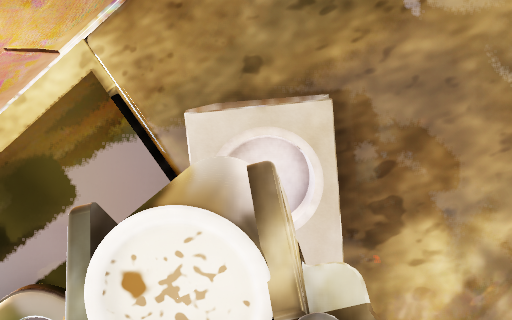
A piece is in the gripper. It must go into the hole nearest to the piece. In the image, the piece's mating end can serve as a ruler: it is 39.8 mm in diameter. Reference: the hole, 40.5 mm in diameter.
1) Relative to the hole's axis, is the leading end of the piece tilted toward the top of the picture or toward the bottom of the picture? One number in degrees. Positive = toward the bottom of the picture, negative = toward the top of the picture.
2
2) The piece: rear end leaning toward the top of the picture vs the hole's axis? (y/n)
Yes
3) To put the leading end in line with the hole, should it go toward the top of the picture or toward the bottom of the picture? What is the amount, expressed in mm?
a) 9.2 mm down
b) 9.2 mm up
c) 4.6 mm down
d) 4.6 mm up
d
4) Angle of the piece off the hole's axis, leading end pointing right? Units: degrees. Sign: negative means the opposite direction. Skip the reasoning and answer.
8
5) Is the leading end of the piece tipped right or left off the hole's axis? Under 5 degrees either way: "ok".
Right
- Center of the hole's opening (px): [266, 183]
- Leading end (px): [222, 208]
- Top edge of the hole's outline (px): [266, 134]
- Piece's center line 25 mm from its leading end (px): [214, 224]
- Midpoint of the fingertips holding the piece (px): [181, 199]
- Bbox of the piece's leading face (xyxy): [169, 155, 276, 260]
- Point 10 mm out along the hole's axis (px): [269, 188]
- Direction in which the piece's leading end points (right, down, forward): [0.05, -0.12, 0.99]
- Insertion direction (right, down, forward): [-0.08, -0.15, 0.99]
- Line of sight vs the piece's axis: 14 degrees
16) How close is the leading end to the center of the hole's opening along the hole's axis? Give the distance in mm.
Unclear when looking along the axis: probably 3 to 27 mm. A side view would settle it.
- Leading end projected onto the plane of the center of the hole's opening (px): [221, 195]
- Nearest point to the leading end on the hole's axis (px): [273, 195]
